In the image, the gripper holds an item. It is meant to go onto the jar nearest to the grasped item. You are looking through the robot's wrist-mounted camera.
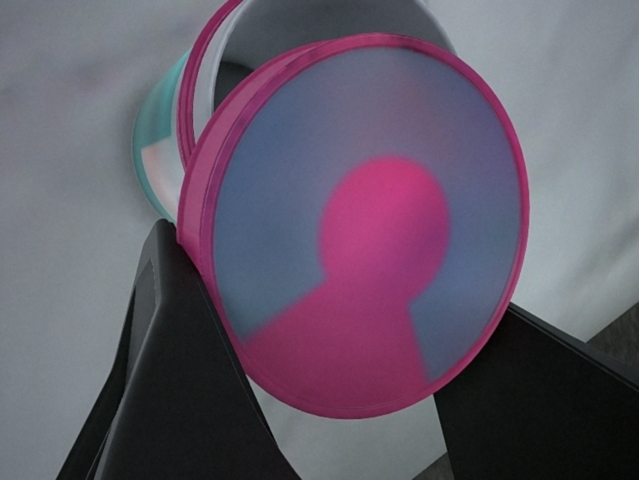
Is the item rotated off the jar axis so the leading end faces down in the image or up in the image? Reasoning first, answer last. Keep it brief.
Leading end at (355, 226)
10 mm back along its center line: (381, 233)
If it were straight, that would be at (382, 228)
The difference has a component of 4.7 px down in the image
At about 5.23 px/mm, that's 4.7 / 5.23 = 0.9 mm
Its rear end leans asin(0.9 / 10) = 5° that way, so its leading end points up in the image
Answer: Up
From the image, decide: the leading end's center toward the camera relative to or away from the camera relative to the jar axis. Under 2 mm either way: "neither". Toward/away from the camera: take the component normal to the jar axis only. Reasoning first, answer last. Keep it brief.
Leading end at (355, 226), jar at (358, 121)
Gap along the axis ≈ 9.1 mm
Pushed straight on, it lands at (333, 224)
Its miss has a component of 31.9 px toward the camera
Scale that way ≈ 3.88 px/mm
Offset = 31.9 / 3.88 = 8.2 mm
Answer: Toward
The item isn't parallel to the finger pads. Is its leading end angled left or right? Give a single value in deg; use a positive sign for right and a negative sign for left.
0
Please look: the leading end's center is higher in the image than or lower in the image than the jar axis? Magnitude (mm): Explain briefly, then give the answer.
Leading end at (355, 226), jar at (358, 121)
Gap along the axis ≈ 9.1 mm
Pushed straight on, it lands at (333, 224)
Its miss has a component of 100.6 px down in the image
Scale that way ≈ 4.55 px/mm
Offset = 100.6 / 4.55 = 22.1 mm
Answer: Lower, 22.1 mm
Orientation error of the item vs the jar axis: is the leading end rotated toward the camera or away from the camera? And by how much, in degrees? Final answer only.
Away, 2 deg
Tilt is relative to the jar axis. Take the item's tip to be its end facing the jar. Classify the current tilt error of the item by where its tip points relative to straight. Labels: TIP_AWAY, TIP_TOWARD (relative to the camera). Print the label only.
TIP_AWAY
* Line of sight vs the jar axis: 33 deg
